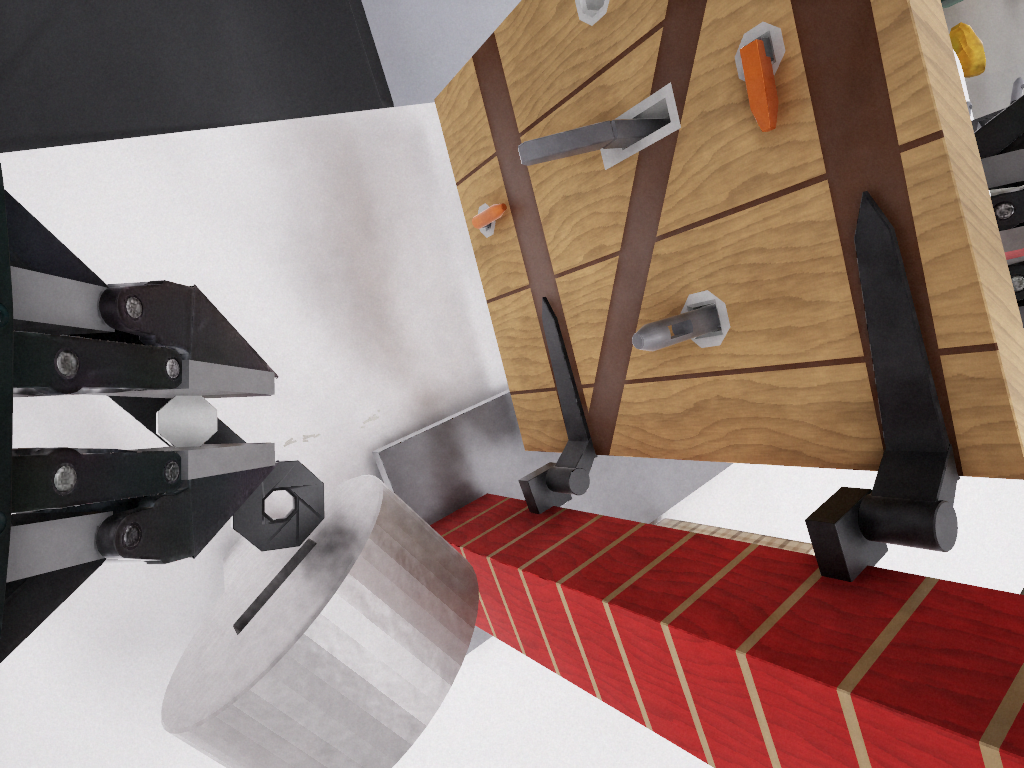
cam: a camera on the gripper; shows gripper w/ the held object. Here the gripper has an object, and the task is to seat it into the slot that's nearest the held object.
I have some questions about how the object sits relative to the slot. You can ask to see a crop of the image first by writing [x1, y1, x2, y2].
[60, 370, 420, 730]
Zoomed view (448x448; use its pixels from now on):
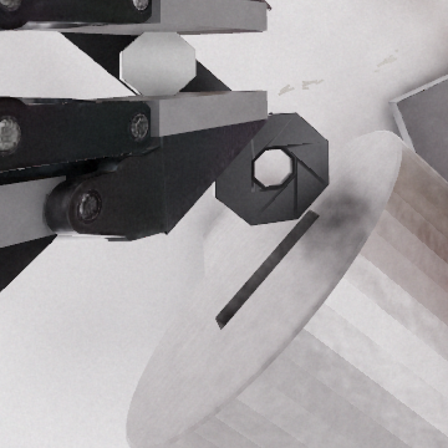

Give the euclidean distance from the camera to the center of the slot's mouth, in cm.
19.8 cm

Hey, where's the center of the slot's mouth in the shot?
(268, 266)

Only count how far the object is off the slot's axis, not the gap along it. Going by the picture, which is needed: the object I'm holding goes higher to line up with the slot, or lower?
lower

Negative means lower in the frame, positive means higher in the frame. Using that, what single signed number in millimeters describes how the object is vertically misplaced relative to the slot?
+17 mm

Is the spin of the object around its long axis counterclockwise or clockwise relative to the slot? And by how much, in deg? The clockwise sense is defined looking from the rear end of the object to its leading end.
0.1 degrees clockwise

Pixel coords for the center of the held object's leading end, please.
(311, 200)

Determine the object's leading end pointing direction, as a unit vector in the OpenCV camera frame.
[0.62, 0.71, 0.33]

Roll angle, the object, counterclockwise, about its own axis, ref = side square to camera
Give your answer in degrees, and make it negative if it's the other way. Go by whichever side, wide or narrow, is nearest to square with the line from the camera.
2.7

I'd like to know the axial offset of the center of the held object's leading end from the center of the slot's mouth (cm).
0.2

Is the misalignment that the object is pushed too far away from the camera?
Yes

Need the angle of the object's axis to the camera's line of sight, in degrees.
74.3

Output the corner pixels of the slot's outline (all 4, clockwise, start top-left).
(309, 209), (320, 215), (221, 330), (214, 317)

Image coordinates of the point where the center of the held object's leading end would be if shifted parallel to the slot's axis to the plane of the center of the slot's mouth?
(317, 205)

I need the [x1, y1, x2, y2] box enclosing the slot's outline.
[214, 209, 320, 330]

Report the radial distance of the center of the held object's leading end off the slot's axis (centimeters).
1.7
